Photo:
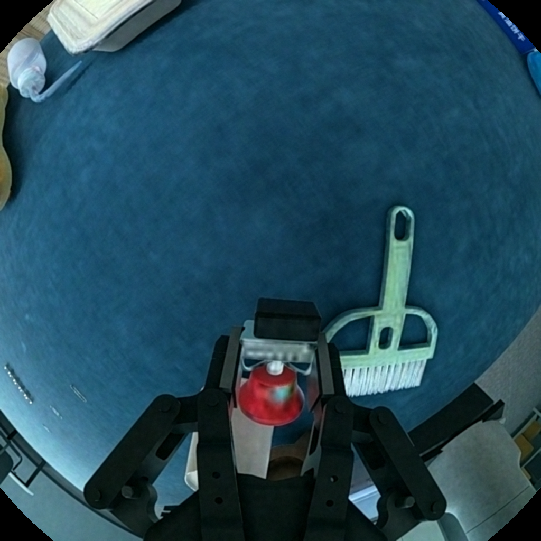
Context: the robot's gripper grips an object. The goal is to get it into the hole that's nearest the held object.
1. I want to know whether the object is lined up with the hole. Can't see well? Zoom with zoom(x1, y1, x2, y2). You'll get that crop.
zoom(120, 230, 420, 530)
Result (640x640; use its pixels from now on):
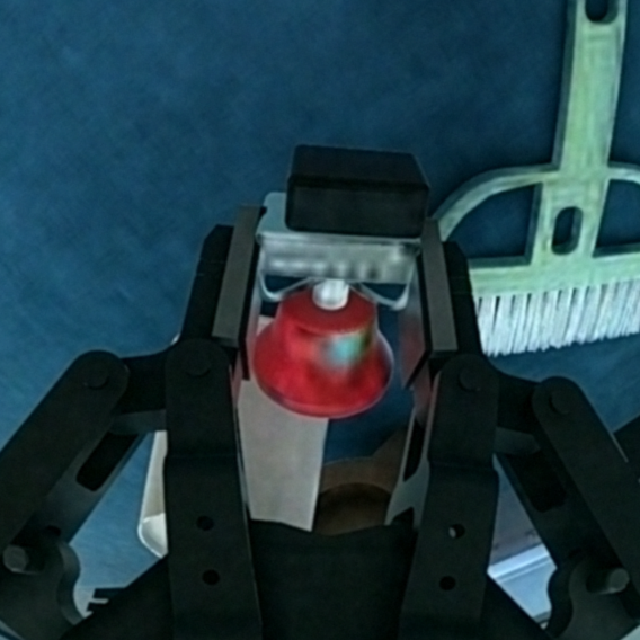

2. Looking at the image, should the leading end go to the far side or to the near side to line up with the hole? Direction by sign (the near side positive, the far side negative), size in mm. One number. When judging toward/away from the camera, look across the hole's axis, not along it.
-2

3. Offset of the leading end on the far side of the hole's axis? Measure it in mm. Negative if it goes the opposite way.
-2

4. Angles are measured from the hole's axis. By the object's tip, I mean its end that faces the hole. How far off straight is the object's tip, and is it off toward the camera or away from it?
5°, away from the camera

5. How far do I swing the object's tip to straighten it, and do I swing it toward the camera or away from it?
5°, toward the camera

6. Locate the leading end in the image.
(320, 369)

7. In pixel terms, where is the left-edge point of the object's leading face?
(251, 376)

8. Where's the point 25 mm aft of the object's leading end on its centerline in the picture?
(329, 303)

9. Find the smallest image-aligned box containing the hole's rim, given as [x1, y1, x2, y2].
[299, 482, 402, 564]

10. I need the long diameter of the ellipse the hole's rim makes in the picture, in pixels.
104

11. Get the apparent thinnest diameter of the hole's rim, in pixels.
80

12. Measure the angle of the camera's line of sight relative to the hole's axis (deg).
30

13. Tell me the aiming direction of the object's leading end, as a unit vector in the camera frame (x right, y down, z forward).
[-0.09, 0.97, 0.23]

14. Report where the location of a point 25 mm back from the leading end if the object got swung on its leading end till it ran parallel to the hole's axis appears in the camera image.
(300, 303)
